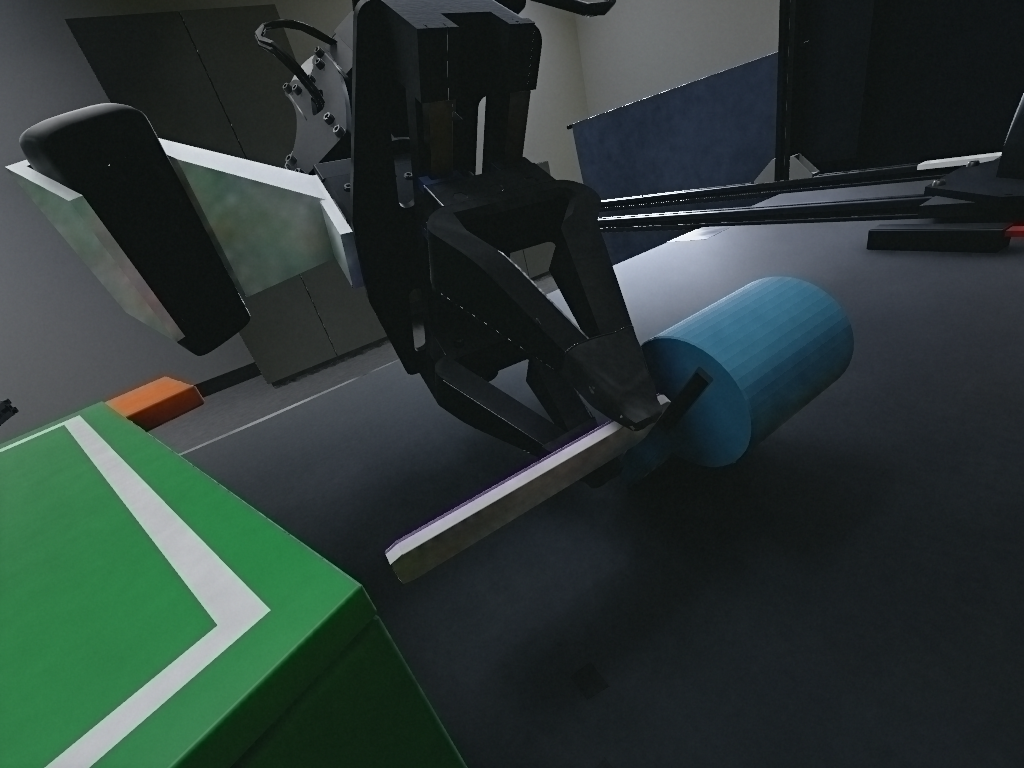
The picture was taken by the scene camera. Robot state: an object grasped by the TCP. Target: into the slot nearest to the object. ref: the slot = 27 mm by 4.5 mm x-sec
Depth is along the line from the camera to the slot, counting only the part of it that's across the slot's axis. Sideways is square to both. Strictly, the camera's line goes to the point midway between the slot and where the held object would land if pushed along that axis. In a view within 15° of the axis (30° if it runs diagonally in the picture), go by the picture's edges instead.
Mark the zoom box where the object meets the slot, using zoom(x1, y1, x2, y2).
zoom(370, 310, 760, 700)
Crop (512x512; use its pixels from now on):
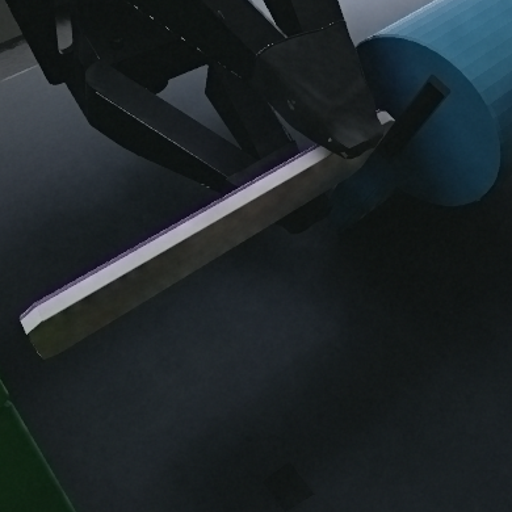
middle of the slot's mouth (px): (409, 123)
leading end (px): (372, 139)
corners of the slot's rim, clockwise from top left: (428, 81), (445, 96), (392, 159), (379, 146)
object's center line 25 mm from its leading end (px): (289, 188)
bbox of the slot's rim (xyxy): [379, 81, 445, 159]
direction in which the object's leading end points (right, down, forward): [0.84, -0.39, 0.37]
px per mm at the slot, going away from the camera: 3.0
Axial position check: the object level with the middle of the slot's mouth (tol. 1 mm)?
no
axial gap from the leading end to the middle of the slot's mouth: 7.0 mm
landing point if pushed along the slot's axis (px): (392, 126)
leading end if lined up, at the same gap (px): (388, 137)
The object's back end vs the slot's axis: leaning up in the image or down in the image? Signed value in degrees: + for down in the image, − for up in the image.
-3
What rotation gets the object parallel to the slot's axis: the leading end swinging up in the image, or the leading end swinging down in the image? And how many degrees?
3 deg up
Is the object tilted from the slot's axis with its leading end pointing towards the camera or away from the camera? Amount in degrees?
1 deg towards
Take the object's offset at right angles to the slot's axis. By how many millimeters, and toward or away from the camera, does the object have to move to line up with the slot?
5.3 mm toward the camera.
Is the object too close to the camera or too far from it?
Too far
